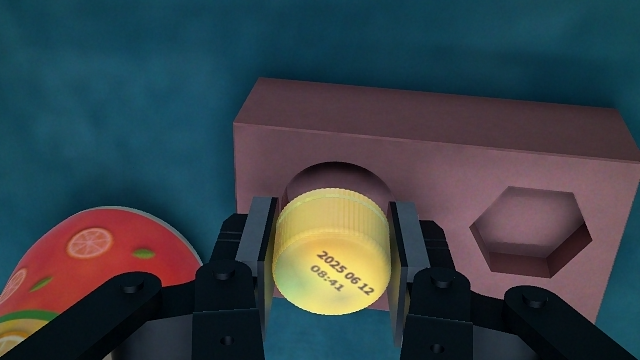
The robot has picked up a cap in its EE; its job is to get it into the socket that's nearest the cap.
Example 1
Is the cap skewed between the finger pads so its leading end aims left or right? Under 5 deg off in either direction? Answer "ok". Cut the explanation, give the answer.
ok
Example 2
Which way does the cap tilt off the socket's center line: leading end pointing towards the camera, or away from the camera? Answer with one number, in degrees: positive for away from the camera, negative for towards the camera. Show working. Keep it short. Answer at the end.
If it were straight, the cap would be seen about 36° from end-on
It's seen about 41° from end-on
Its rear end leans 41 - 36 = 5° away from the camera, so its leading end points towards the camera
Final answer: -5
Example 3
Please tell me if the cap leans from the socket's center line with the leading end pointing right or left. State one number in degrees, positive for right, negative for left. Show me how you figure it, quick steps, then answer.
Leading end at (332,232)
10 mm back along its center line: (331,258)
If it were straight, that would be at (327,254)
The difference has a component of 5.0 px right
At about 3.88 px/mm, that's 5.0 / 3.88 = 1.3 mm
Its rear end leans asin(1.3 / 10) = 7° that way, so its leading end points left
Final answer: -7
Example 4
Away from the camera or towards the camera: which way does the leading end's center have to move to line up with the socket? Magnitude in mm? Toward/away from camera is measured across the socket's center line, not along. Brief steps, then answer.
Leading end at (332,232), socket at (338,213)
Gap along the axis ≈ 16.3 mm
Pushed straight in, it lands at (339,200)
Its miss has a component of 12.1 px towards the camera
Scale that way ≈ 2.87 px/mm
Offset = 12.1 / 2.87 = 4.2 mm
Final answer: 4.2 mm away
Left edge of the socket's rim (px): (281,200)
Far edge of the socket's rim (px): (328,258)
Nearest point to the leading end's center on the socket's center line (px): (331,245)
